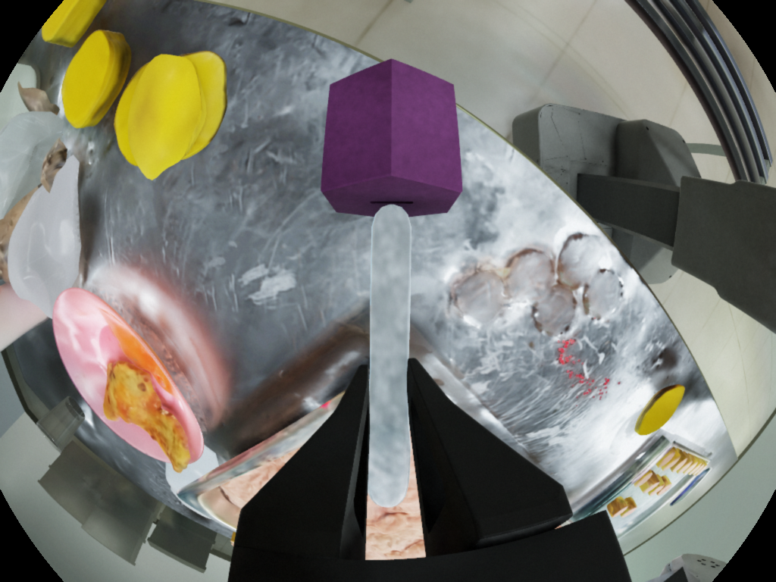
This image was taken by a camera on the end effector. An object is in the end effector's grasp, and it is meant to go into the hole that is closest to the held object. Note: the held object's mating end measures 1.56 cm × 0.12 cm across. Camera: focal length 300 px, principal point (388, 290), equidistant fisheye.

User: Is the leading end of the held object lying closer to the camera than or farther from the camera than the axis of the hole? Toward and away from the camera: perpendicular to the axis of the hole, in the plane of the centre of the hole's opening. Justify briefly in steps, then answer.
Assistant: Leading end at (391, 204), hole at (391, 202)
Gap along the axis ≈ 0.4 mm
Pushed straight in, it lands at (391, 204)
Its miss has a component of 1.6 px farther from the camera
Scale that way ≈ 0.72 px/mm
Offset = 1.6 / 0.72 = 2.2 mm
Answer: farther
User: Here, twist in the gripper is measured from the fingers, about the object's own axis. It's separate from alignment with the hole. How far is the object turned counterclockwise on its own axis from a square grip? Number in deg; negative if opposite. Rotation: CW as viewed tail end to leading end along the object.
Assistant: 8
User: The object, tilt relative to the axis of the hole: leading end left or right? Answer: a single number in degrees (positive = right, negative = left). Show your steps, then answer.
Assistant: Leading end at (391, 204)
50 mm back along its center line: (389, 331)
If it were straight, that would be at (390, 331)
The difference has a component of 1.3 px left
At about 2.57 px/mm, that's 1.3 / 2.57 = 0.5 mm
Its tail end leans asin(0.5 / 50) = 1° that way, so its leading end points right
Answer: 1
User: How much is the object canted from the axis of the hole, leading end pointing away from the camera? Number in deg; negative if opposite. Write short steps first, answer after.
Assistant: If it were straight, the object would be seen about 74° from end-on
It's seen about 73° from end-on
Its tail end leans 74 - 73 = 1° closer to the camera, so its leading end points farther from the camera
Answer: 1
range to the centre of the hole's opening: 11.9 cm
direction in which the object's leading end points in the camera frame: [0.02, -1.00, 0.01]
